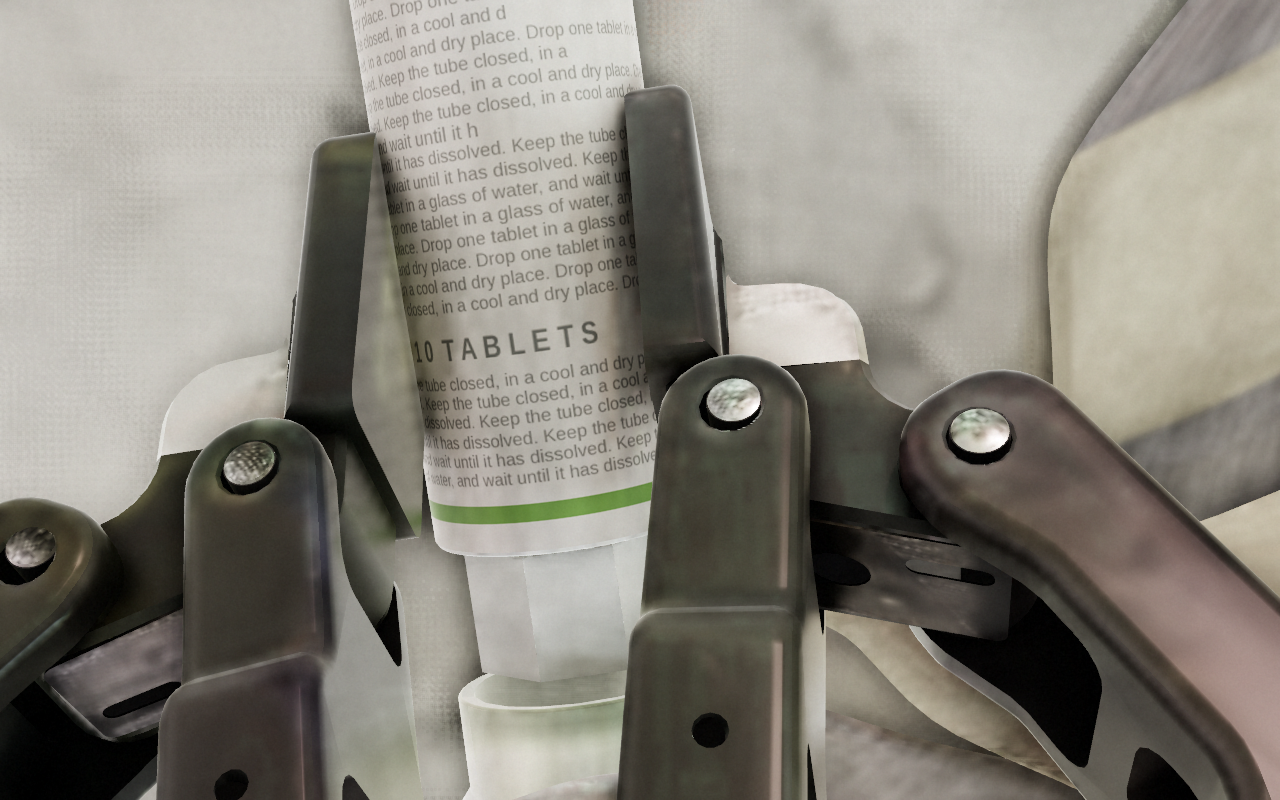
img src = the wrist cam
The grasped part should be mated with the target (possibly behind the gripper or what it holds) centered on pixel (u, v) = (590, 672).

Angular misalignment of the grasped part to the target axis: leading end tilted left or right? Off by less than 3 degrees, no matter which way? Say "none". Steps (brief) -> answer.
Leading end at (586, 646)
50 mm back along its center line: (518, 185)
If it were straight, that would be at (517, 188)
The difference has a component of 1.4 px right
At about 9.48 px/mm, that's 1.4 / 9.48 = 0.1 mm
Its rear end leans asin(0.1 / 50) = 0° that way
Answer: none
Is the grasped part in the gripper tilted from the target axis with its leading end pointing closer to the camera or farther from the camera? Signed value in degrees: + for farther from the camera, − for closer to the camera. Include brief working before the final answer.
If it were straight, the grasped part would be seen about 78° from end-on
It's seen about 74° from end-on
Its rear end leans 78 - 74 = 4° closer to the camera, so its leading end points farther from the camera
Answer: 4
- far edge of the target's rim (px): (587, 648)
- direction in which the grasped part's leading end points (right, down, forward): [0.14, 0.98, 0.13]
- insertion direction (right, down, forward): [0.14, 0.99, 0.05]
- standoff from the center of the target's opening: 2.4 mm
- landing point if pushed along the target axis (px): (589, 668)
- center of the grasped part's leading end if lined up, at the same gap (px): (587, 650)
